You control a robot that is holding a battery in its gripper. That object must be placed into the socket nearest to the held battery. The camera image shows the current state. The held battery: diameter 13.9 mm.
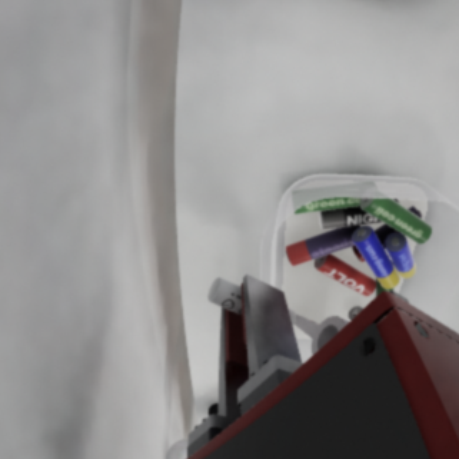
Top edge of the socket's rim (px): [333, 325]
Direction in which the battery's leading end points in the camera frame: [0.79, 0.41, 0.45]
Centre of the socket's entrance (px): [327, 339]
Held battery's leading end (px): [291, 322]
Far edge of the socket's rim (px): [319, 336]
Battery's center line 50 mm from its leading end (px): [213, 288]
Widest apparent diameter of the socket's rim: 31 px
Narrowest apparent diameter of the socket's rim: 19 px
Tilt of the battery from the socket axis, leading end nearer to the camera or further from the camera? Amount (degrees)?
0°
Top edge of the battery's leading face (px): [295, 312]
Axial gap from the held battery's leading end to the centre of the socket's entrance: 33.7 mm
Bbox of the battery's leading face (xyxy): [284, 312, 297, 332]
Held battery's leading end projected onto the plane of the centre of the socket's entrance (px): [333, 339]
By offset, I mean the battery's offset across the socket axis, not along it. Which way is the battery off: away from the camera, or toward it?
toward
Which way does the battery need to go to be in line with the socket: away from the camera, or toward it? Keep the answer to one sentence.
It needs to go away from the camera.
